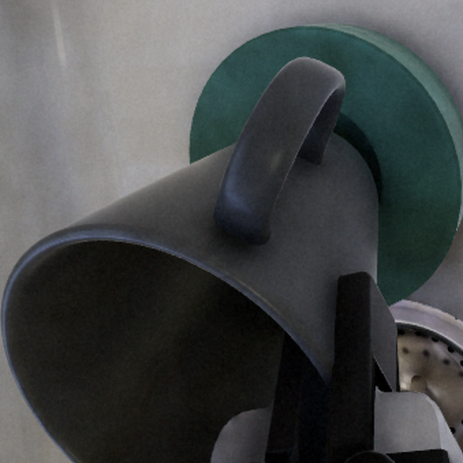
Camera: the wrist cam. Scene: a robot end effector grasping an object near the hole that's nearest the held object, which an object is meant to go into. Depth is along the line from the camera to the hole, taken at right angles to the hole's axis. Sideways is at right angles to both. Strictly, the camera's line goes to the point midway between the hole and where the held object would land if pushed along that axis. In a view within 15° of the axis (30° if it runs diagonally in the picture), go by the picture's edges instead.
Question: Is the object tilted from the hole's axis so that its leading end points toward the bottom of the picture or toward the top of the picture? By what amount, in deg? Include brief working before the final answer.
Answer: Leading end at [307, 187]
50 mm back along its center line: [254, 267]
If it were straight, that would be at [238, 242]
The difference has a component of 29.9 px toward the bottom of the picture
At about 3.26 px/mm, that's 29.9 / 3.26 = 9.2 mm
Its tail end leans asin(9.2 / 50) = 11° that way, so its leading end points toward the top of the picture
=> 11° up
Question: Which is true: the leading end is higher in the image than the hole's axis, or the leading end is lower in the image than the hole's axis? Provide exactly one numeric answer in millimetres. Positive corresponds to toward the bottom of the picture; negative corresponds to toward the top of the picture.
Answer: +3.6
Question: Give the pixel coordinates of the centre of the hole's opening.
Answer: [309, 175]
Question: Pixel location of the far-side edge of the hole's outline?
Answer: [260, 213]
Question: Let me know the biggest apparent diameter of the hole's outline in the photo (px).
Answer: 152
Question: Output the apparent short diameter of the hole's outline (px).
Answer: 130
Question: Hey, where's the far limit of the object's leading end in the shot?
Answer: [263, 221]
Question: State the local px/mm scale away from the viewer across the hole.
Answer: 2.1
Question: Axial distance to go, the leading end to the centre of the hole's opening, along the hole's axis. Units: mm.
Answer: 7.5 mm
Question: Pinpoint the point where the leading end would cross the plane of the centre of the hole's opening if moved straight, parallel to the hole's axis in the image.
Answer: [315, 181]
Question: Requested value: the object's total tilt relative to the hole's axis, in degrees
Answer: 11
